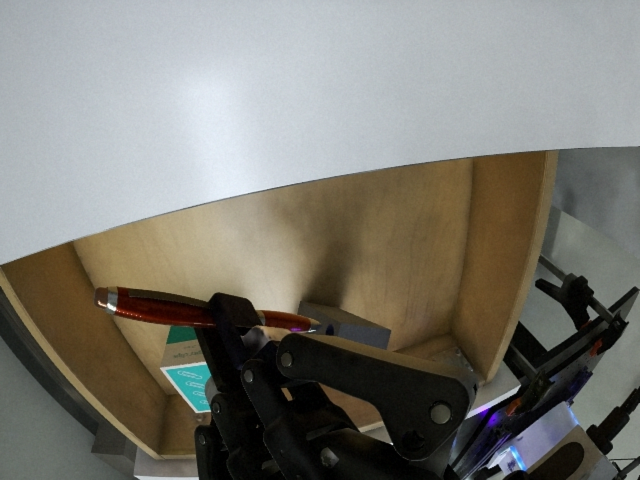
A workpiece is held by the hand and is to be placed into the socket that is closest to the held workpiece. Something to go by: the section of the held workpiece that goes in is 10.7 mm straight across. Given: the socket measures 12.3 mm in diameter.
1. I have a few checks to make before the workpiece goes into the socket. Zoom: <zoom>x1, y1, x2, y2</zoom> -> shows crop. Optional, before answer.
<zoom>260, 280, 370, 390</zoom>
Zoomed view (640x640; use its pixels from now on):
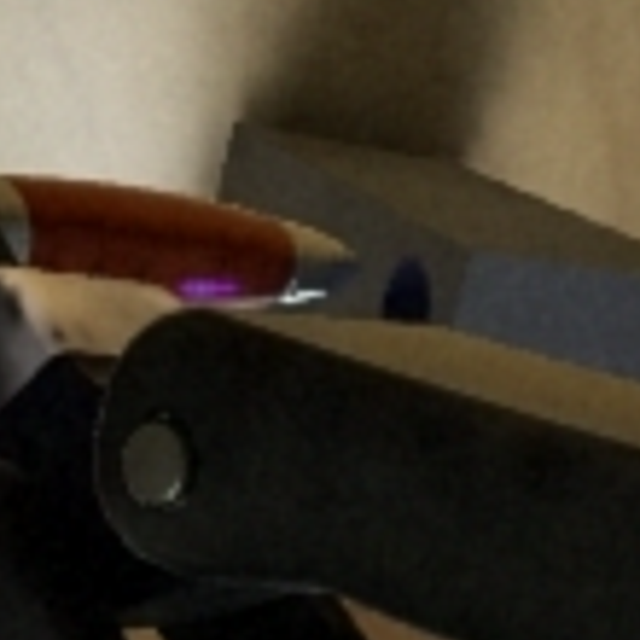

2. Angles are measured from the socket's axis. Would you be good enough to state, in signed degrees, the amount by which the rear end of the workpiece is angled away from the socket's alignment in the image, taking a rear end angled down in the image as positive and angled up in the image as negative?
+4°

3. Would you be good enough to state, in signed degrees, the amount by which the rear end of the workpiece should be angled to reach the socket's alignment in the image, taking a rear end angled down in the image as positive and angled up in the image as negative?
-4°

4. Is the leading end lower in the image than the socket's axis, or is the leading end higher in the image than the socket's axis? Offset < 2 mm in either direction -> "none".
Higher

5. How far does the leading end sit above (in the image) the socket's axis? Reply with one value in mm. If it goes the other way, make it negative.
4

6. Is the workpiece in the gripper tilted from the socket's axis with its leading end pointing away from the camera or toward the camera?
Away

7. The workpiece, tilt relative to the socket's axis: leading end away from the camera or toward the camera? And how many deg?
30° away

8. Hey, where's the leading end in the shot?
[347, 267]

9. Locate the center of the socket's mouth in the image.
[404, 313]

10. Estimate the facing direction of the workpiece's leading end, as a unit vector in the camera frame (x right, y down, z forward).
[0.60, 0.25, 0.76]

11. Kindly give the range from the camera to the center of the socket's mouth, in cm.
20.1 cm

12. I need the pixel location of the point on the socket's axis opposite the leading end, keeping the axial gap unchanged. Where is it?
[333, 302]

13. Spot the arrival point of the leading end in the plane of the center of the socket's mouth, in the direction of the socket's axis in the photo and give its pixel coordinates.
[418, 278]

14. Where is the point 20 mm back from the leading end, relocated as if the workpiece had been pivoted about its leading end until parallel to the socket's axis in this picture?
[177, 238]
